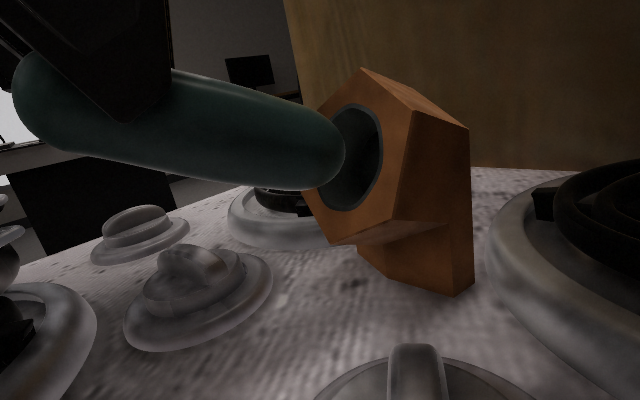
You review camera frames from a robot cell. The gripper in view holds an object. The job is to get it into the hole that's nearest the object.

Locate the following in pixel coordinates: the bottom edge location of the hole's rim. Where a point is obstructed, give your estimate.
[334, 206]
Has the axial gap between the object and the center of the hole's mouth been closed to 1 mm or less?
yes
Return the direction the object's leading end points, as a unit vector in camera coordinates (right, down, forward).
[0.90, 0.14, 0.41]
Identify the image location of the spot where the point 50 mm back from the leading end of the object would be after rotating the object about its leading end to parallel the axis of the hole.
[144, 120]
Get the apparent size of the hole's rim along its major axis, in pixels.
99 px
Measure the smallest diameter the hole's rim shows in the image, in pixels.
62 px
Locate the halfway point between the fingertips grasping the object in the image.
[158, 127]
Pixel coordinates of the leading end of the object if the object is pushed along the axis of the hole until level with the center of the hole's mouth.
[343, 158]
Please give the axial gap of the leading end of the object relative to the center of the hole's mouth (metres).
0.001 m
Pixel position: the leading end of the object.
[341, 158]
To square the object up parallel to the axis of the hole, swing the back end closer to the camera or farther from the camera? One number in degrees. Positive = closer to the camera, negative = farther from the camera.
11
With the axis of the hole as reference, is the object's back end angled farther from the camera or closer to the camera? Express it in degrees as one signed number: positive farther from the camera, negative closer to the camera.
11
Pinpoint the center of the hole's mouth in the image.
[343, 158]
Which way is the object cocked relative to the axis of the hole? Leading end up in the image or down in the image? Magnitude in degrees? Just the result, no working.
down, 1°
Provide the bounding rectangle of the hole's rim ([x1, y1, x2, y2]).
[315, 108, 379, 206]
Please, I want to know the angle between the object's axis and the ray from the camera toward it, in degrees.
63°
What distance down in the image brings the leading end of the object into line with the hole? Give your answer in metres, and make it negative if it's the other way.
0.000
